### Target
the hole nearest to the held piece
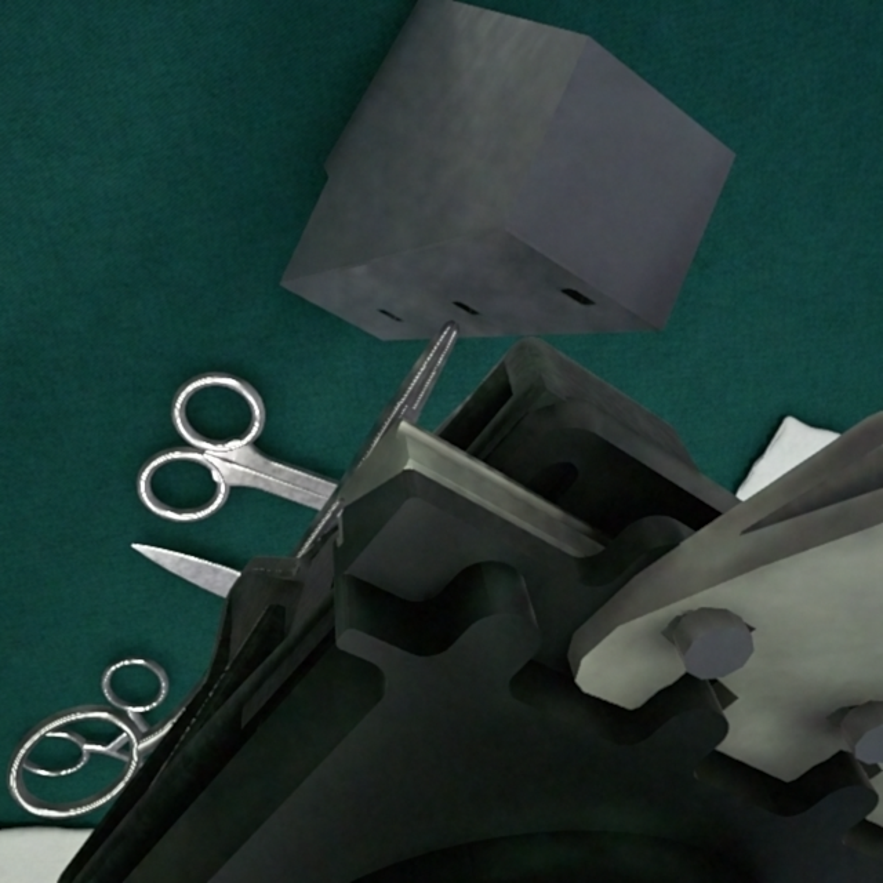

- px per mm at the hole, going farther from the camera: 1.2

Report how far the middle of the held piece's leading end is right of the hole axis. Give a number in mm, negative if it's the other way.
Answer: -1
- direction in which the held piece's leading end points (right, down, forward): [0.51, -0.86, -0.03]
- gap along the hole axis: 3 mm
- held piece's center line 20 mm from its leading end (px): (405, 405)

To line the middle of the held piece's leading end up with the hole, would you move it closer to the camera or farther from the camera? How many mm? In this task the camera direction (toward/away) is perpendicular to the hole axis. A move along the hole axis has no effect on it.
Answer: closer, 2 mm

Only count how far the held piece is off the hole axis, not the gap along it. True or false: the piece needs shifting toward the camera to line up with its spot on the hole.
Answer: True
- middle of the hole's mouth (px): (465, 308)

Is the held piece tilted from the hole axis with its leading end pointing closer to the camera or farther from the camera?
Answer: closer
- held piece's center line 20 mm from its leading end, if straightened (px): (416, 410)
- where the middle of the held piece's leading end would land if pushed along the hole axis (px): (461, 308)
